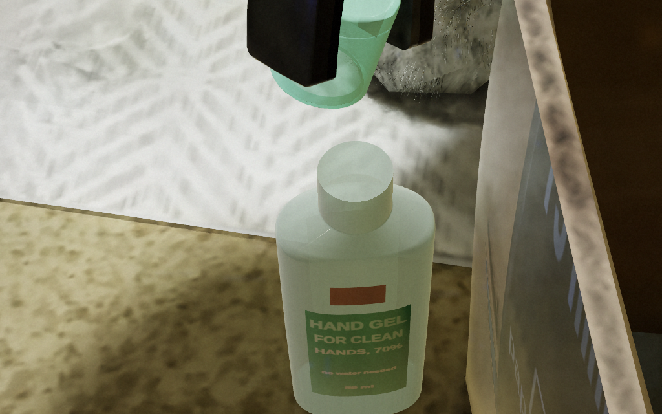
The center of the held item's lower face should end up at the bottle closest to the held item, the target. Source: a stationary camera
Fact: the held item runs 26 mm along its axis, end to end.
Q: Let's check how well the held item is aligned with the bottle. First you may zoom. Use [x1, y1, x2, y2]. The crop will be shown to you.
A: [160, 0, 450, 290]
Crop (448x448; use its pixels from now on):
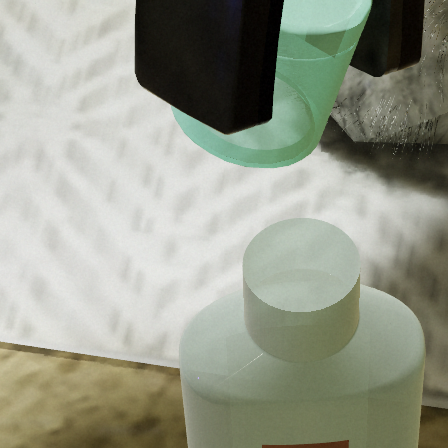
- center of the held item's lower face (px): (246,114)
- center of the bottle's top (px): (301,264)
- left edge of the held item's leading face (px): (168,100)
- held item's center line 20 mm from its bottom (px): (282,8)
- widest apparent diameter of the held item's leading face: 157 px
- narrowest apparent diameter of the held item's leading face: 102 px
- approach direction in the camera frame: [0.02, 0.58, 0.81]
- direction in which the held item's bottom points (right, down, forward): [-0.26, 0.66, 0.71]
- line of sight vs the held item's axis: 50°
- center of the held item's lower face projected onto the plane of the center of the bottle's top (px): (250,215)
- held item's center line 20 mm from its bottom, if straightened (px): (241,17)

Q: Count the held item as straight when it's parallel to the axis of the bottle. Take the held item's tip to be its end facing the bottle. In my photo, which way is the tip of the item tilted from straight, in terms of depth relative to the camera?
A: Toward the camera

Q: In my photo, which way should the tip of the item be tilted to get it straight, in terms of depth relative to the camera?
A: Away from the camera

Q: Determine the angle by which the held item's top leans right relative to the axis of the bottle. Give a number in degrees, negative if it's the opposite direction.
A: 16

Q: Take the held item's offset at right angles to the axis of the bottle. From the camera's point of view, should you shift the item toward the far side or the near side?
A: The near side
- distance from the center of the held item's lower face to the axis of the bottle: 12.0 mm
